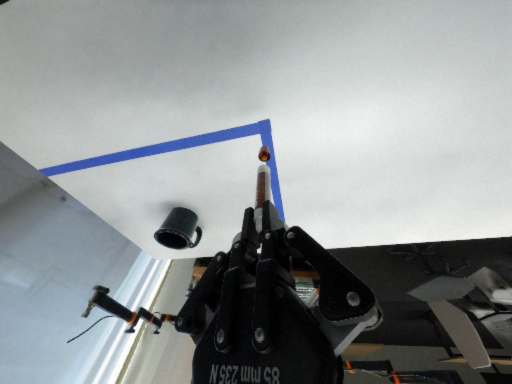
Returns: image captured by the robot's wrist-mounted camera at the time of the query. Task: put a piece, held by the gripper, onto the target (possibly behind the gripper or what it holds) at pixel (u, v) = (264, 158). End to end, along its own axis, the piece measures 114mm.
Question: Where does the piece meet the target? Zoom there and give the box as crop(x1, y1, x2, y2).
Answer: crop(200, 120, 300, 220)
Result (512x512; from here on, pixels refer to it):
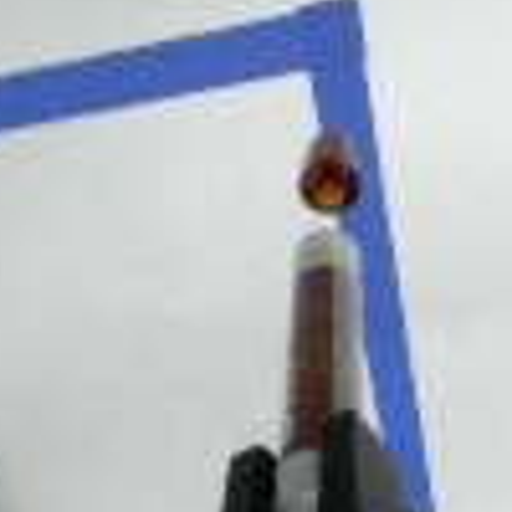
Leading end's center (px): [327, 255]
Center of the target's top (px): [329, 196]
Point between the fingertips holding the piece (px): [318, 459]
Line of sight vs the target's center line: 30°
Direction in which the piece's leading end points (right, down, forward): [0.05, -0.65, 0.76]
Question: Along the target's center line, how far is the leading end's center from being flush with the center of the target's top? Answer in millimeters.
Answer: Can't tell exactly from this far: probably 25 to 51 mm. A closer look would help.
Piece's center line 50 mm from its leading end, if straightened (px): [324, 377]
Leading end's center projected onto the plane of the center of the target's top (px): [328, 201]
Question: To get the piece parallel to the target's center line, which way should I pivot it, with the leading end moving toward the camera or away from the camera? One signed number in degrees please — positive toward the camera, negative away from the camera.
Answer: 1
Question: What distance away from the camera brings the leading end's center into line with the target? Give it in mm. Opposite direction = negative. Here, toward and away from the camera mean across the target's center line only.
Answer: -1.9
